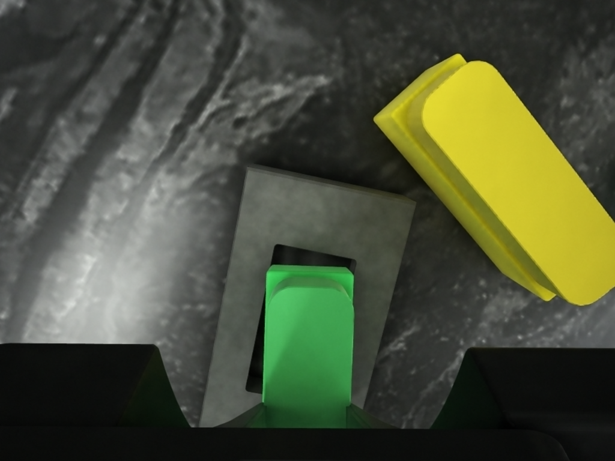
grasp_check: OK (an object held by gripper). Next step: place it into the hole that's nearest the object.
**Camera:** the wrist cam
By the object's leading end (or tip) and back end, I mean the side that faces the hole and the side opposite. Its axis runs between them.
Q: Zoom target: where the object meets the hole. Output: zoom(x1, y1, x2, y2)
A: zoom(110, 101, 470, 461)
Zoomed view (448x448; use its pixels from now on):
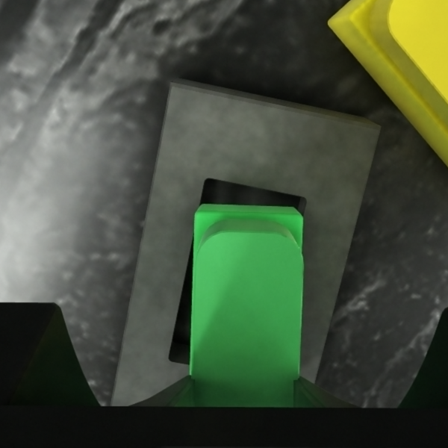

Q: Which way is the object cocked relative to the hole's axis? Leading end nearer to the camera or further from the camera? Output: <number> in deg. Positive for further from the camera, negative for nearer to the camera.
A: 9

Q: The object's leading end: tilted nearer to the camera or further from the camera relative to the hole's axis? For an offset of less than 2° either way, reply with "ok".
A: further

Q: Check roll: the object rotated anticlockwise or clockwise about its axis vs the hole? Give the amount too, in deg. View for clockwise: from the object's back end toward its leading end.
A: anticlockwise, 10°

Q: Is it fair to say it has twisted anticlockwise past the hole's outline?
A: Yes

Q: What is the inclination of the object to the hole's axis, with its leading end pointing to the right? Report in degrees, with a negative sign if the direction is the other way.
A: 0

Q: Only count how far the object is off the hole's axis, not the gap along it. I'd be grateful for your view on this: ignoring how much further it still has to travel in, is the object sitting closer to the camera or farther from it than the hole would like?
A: farther

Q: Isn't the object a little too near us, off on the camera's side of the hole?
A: No

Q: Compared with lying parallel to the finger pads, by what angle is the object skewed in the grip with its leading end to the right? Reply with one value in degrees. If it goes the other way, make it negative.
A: -1

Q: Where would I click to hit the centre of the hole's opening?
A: [235, 281]

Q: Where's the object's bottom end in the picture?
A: [244, 302]

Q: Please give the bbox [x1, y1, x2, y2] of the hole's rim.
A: [167, 177, 307, 378]

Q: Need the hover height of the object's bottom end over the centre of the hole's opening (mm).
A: 6.1 mm

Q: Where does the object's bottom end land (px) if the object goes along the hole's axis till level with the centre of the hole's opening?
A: [243, 294]

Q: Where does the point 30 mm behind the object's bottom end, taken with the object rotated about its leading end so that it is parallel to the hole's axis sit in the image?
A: [247, 350]
